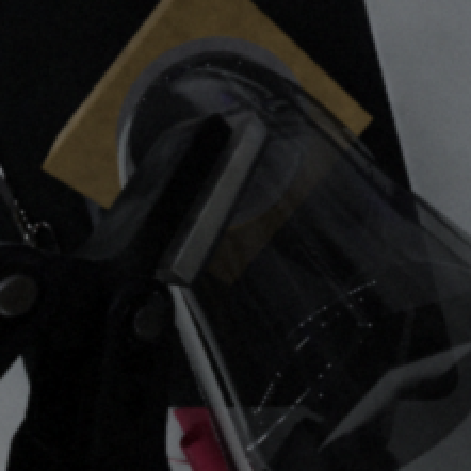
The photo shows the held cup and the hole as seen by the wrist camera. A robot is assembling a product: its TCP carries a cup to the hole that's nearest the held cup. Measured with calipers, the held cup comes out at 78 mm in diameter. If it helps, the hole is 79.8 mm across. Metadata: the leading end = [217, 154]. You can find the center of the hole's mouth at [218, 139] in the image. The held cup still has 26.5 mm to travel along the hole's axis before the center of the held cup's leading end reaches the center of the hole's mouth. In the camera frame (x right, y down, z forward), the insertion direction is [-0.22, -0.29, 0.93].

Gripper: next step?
Swing the cup's tail end 3° to the left and 4° toward the top of the picture, pivoting on its leading end. Shift the cup 6.1 mm to the right and 1.2 mm toward the bottom of the picture. Then guide it straight in.

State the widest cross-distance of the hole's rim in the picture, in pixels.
173

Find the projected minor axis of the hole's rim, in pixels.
162

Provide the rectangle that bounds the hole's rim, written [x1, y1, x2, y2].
[130, 51, 299, 218]

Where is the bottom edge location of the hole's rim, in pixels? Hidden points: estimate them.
[218, 217]

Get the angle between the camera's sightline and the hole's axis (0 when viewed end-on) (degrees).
20

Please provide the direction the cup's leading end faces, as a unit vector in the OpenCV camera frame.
[-0.27, -0.36, 0.89]

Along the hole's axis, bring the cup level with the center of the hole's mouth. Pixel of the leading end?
[205, 137]
